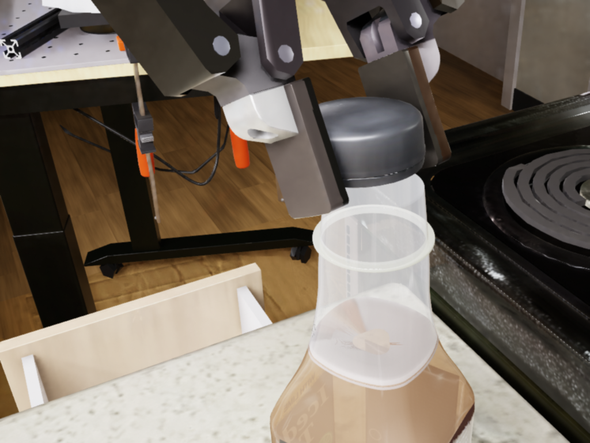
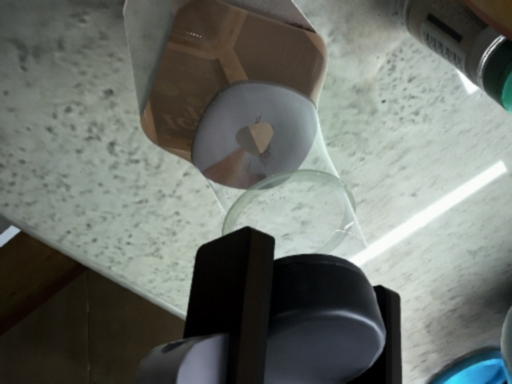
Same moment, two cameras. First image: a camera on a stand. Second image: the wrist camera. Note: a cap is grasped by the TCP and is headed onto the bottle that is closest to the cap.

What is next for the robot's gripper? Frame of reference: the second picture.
Swing the cap's tail end 5.6° to the right, pivoting on its leading end. Shift the cap 7.7 mm to the right and 2.8 mm nearer to the camera. Then slide it straight on.

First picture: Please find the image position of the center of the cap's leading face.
[359, 163]

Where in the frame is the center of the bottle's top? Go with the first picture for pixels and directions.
[373, 184]

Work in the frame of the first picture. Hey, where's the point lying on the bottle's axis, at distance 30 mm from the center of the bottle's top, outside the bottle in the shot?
[373, 91]

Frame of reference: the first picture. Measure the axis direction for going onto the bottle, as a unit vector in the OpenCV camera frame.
[0.06, 0.85, 0.52]

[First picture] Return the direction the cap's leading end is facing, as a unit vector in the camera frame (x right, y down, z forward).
[0.08, 0.90, 0.44]

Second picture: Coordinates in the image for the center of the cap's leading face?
[293, 303]

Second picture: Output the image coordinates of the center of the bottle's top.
[314, 274]

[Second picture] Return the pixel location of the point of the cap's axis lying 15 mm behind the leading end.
[307, 356]

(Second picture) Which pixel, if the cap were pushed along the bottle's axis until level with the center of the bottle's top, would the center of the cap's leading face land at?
[289, 291]

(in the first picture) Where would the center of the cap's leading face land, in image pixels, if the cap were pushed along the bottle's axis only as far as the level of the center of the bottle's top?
[359, 174]
